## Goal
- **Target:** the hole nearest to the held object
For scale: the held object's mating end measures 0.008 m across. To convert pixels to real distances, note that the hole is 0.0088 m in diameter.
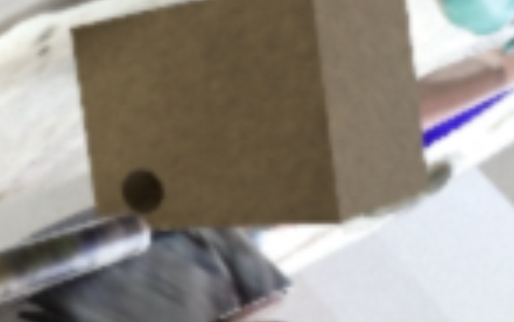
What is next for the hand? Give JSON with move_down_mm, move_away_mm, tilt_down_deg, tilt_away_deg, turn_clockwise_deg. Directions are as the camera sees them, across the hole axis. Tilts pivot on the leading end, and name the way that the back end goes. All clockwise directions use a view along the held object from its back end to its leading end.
{"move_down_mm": -6.9, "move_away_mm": 4.7, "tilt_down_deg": 0, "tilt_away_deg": 5, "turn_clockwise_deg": 0}
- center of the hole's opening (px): [142, 191]
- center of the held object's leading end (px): [131, 233]
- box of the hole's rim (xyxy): [121, 169, 163, 213]
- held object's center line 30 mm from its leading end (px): [42, 261]
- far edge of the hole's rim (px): [123, 197]
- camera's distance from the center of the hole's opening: 21.6 cm
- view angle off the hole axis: 32.7 deg
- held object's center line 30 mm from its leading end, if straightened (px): [29, 265]
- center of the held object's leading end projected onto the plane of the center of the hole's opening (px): [175, 219]
